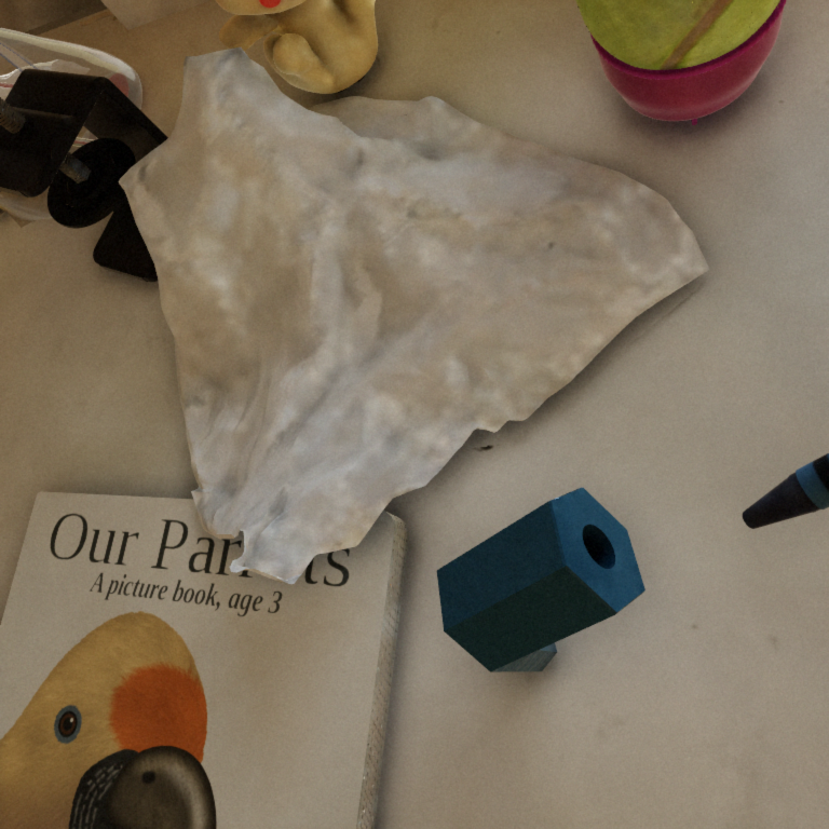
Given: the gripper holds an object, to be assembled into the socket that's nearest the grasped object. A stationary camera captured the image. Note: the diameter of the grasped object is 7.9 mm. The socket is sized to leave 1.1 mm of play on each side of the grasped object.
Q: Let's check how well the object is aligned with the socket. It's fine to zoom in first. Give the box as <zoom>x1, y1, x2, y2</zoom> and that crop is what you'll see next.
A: <zoom>420, 350, 820, 750</zoom>
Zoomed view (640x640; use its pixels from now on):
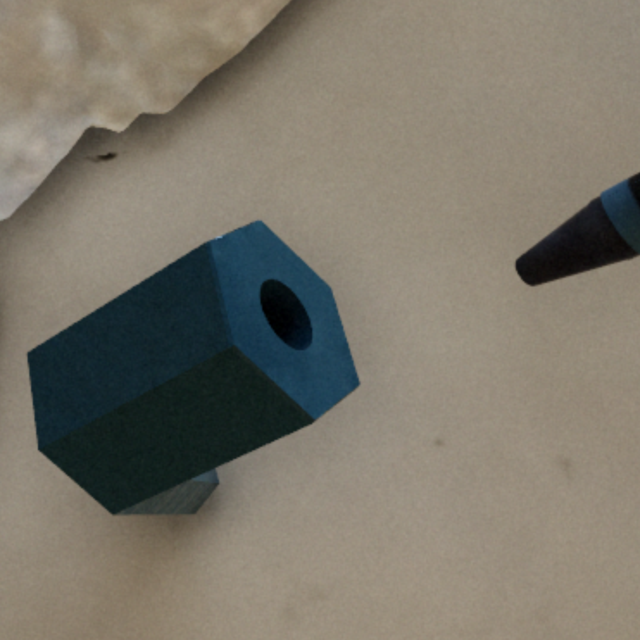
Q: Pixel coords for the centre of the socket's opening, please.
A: [286, 314]
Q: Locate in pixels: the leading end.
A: [522, 274]
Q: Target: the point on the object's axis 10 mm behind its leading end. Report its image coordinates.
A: [602, 233]
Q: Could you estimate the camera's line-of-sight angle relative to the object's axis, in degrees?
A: 70.5°
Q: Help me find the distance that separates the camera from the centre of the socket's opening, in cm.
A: 15.9 cm
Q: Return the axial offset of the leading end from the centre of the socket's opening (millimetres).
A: 29.2 mm
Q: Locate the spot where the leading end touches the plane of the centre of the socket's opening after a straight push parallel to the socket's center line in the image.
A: [322, 371]
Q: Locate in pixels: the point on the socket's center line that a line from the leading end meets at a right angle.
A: [478, 210]
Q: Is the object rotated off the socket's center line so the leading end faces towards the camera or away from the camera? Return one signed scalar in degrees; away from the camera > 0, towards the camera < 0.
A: -0.6
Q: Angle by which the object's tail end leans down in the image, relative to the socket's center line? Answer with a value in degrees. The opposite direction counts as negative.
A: -0.6
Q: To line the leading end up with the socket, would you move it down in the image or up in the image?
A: up
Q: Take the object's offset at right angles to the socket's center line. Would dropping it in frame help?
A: No
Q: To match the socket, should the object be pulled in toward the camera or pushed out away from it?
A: Pulled in
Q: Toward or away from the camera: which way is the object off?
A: Away from the camera
